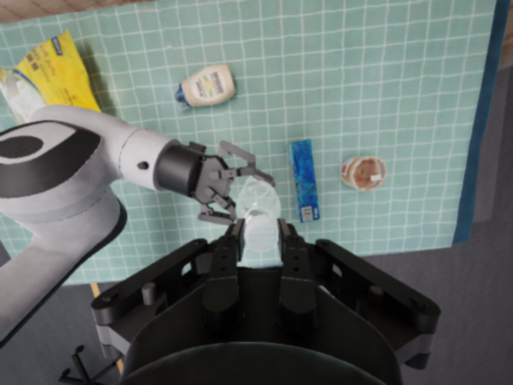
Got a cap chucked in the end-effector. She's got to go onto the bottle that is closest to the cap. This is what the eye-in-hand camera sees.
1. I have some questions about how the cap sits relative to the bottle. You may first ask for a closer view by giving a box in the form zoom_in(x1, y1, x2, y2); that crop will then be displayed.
zoom_in(220, 190, 330, 300)
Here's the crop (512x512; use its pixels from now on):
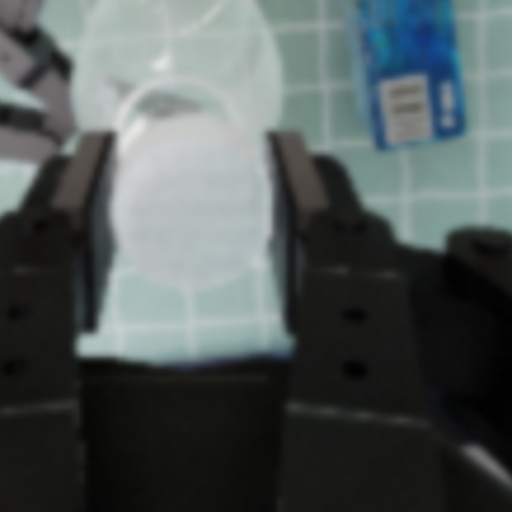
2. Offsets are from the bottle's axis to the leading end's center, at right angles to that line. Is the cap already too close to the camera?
Yes
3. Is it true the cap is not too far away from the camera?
Yes
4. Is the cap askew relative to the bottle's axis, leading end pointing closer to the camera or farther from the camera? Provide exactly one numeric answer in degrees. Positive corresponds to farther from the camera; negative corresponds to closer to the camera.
0
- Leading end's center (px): (191, 185)
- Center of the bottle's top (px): (178, 160)
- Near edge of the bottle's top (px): (177, 103)
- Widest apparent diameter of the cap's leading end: 154 px
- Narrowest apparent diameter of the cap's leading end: 142 px
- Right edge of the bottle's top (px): (238, 159)
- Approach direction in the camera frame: [0.01, -0.22, 0.97]
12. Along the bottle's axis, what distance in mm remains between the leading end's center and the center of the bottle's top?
Unclear at this size: about 10 to 28 mm. A closer look would settle it.
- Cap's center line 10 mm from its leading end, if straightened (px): (192, 209)
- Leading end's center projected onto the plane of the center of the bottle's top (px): (190, 151)
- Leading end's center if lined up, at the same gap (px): (178, 195)
